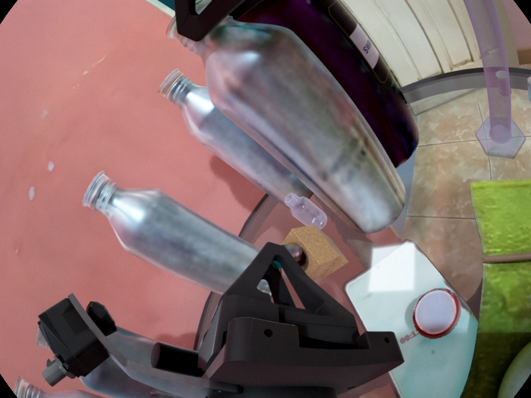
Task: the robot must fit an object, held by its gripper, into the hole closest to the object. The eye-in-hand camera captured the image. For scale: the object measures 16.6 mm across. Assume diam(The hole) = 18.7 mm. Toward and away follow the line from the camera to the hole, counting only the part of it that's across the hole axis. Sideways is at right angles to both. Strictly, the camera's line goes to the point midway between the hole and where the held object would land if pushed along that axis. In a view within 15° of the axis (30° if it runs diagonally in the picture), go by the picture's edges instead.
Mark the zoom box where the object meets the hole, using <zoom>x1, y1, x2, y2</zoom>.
<zoom>250, 190, 350, 290</zoom>
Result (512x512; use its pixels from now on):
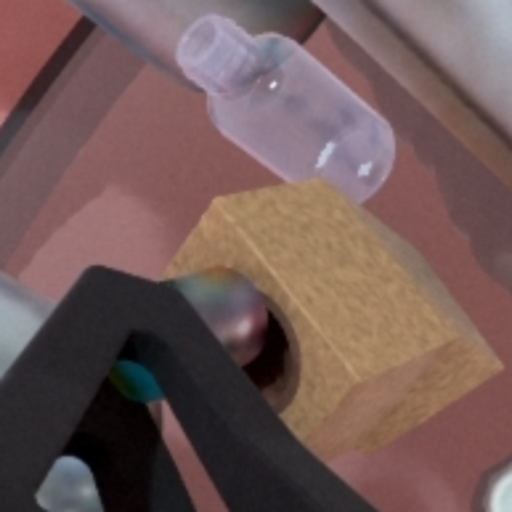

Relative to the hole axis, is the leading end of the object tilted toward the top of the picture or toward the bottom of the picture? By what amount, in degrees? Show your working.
Leading end at [223, 317]
10 mm back along its center line: [185, 331]
If it were straight, that would be at [179, 330]
The difference has a component of 2.6 px toward the bottom of the picture
At about 6.55 px/mm, that's 2.6 / 6.55 = 0.4 mm
Its tail end leans asin(0.4 / 10) = 2° that way, so its leading end points toward the top of the picture
Final answer: up, 2°

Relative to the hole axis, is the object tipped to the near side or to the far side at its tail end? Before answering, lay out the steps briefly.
If it were straight, the object would be seen about 45° from end-on
It's seen about 37° from end-on
Its tail end leans 45 - 37 = 8° to the near side, so its leading end points to the far side
Final answer: near side

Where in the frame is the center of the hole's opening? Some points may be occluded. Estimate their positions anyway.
[245, 353]

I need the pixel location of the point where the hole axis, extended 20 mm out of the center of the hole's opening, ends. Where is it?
[156, 383]

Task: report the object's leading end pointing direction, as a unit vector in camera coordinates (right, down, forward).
[0.67, -0.02, 0.74]

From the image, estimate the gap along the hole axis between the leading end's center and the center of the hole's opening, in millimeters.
3.2 mm

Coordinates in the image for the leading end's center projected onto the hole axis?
[232, 358]

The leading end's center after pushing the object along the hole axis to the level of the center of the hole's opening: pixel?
[236, 313]

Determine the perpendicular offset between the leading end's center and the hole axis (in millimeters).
6.7 mm
